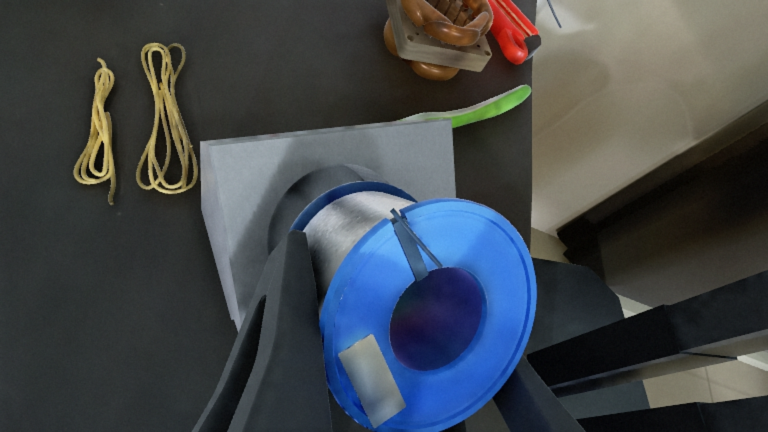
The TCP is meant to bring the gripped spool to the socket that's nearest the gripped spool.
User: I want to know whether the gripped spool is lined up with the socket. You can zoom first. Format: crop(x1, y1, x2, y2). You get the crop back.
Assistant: crop(170, 70, 500, 400)
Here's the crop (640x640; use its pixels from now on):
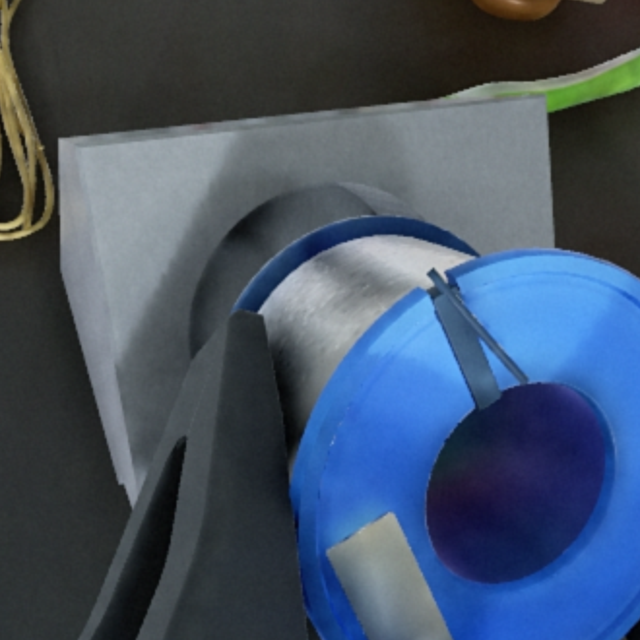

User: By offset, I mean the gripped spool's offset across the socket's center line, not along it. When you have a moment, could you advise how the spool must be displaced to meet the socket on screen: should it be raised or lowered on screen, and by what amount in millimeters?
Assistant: Raised, 2 mm

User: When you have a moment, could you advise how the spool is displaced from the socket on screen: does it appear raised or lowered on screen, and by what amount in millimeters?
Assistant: Lowered, 2 mm

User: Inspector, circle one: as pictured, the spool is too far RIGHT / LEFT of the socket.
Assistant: Left

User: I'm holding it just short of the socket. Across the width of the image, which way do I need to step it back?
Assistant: To the right.
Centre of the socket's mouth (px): (334, 326)
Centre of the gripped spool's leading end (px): (373, 376)
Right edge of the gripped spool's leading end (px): (513, 357)
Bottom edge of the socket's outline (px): (337, 461)
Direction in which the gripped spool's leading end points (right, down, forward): [-0.42, -0.18, 0.89]

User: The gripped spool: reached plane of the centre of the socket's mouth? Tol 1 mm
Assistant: No
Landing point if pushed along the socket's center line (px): (319, 338)
